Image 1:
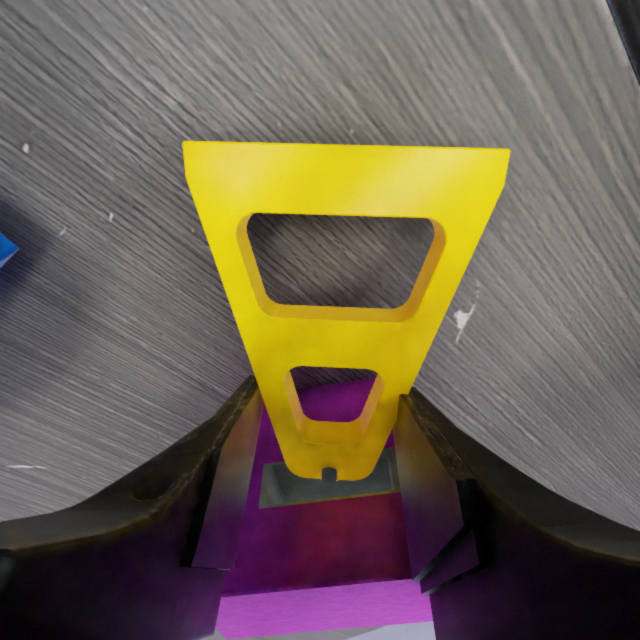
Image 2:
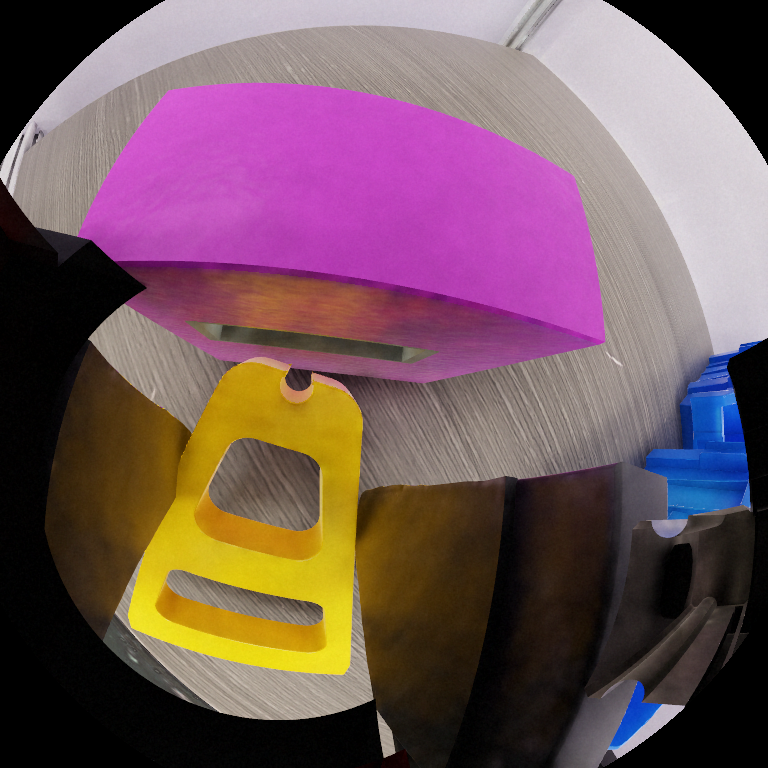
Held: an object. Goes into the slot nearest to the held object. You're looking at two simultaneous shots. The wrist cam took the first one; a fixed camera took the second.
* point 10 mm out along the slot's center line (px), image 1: (324, 463)

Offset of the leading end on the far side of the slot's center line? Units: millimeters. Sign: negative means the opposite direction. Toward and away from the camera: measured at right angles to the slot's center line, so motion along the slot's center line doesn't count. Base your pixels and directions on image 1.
-0.6
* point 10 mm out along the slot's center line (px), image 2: (306, 382)
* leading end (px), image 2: (301, 370)
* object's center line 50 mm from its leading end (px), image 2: (258, 529)
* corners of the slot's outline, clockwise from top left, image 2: (197, 322), (425, 350), (402, 361), (219, 340)
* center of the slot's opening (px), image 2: (310, 343)
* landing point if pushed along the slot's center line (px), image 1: (332, 476)
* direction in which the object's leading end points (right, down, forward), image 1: [-0.03, 0.93, 0.36]

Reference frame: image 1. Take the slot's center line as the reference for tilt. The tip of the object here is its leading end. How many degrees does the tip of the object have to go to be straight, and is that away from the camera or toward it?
10.9°, away from the camera

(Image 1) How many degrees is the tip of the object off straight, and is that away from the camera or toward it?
10.9°, toward the camera
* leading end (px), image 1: (329, 467)
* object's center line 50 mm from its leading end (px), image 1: (334, 363)

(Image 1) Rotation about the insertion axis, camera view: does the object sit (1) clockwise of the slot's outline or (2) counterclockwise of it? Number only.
1

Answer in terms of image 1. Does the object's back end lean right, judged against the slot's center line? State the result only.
yes

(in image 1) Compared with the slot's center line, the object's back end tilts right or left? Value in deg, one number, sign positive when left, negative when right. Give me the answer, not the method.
-14.4
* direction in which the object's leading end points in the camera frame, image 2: [0.34, -0.94, -0.08]
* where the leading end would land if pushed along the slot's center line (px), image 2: (305, 342)
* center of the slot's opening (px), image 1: (328, 476)

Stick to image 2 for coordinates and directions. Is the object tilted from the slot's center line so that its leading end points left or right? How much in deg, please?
right, 11.4°

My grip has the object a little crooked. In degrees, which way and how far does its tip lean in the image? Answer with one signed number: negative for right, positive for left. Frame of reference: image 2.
-11.4°
